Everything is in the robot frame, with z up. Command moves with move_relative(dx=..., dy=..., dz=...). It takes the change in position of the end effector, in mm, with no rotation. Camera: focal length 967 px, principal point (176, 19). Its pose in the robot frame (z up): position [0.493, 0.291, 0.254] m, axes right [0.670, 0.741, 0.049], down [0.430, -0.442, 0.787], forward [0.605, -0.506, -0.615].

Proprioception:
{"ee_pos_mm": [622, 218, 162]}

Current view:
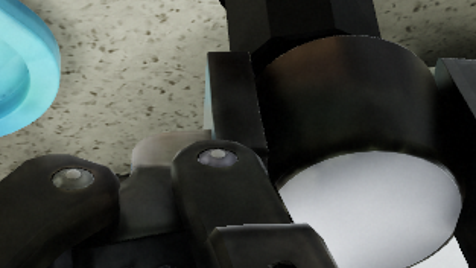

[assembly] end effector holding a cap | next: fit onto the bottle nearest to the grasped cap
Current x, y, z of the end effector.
[622, 218, 162]
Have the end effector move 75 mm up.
move_relative(dx=0, dy=0, dz=75)
